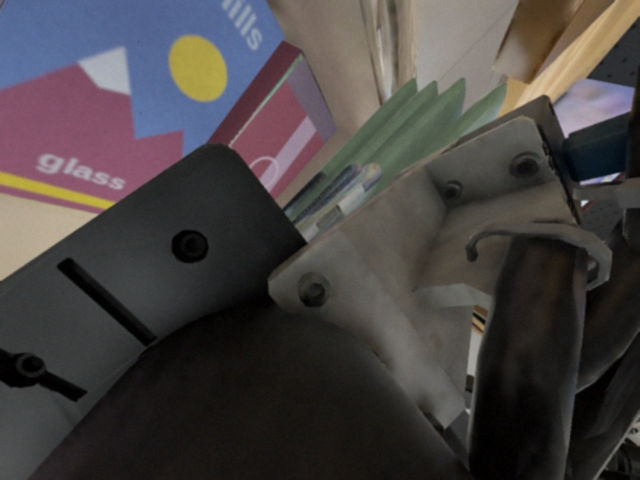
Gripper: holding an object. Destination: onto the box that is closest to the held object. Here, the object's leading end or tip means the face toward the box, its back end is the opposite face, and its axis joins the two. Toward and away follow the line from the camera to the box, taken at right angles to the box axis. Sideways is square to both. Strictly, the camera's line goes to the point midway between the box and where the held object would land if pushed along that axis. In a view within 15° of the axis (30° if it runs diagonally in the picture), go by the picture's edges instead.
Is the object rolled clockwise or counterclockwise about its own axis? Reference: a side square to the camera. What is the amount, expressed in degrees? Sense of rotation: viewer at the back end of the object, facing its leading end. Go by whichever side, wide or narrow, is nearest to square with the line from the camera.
clockwise, 4.5 degrees

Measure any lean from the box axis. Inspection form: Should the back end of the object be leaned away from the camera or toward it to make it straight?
The back end should be leaned 4.4° away from the camera.

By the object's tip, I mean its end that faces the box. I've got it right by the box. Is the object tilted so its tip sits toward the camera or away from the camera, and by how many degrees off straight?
Tip away from the camera, 4.4°

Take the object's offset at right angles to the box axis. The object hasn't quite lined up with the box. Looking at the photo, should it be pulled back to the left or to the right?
It should be pulled back to the left.

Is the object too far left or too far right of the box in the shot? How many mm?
Right, 16.2 mm

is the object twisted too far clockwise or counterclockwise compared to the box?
clockwise

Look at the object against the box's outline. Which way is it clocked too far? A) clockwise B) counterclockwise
A
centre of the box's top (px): (261, 171)
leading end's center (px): (326, 211)
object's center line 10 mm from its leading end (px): (334, 218)
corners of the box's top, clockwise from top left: (302, 49), (339, 128), (237, 244), (160, 227)
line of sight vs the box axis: 45.1 degrees
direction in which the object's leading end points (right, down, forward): [-0.61, -0.65, 0.46]
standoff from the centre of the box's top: 81.0 mm
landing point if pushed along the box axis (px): (274, 161)
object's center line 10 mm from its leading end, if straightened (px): (334, 219)
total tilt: 4.4 degrees
